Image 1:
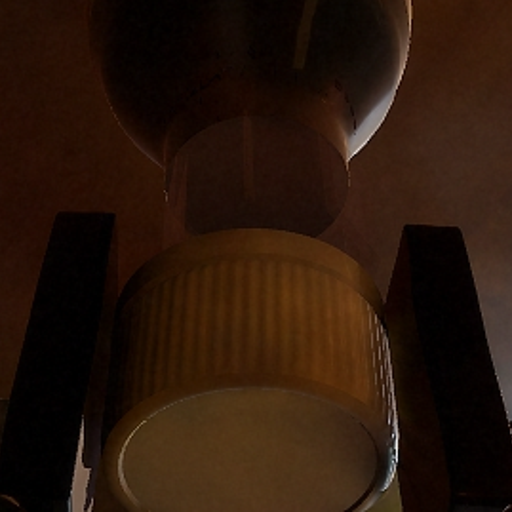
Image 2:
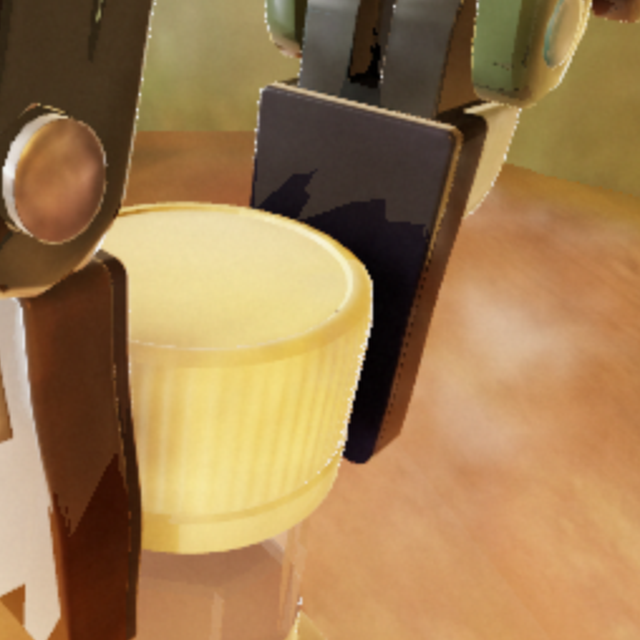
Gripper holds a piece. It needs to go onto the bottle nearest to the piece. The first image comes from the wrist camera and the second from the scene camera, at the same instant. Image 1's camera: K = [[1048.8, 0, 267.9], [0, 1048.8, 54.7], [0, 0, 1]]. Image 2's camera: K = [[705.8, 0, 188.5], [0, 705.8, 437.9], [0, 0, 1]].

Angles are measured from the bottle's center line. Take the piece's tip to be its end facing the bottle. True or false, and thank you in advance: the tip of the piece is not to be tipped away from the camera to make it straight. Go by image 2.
False
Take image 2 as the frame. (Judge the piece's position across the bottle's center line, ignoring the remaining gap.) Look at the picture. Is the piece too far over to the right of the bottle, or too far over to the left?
left
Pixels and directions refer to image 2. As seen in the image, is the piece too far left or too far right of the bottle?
Too far left
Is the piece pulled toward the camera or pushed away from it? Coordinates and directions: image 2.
pushed
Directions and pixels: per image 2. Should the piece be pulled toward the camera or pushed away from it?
pulled
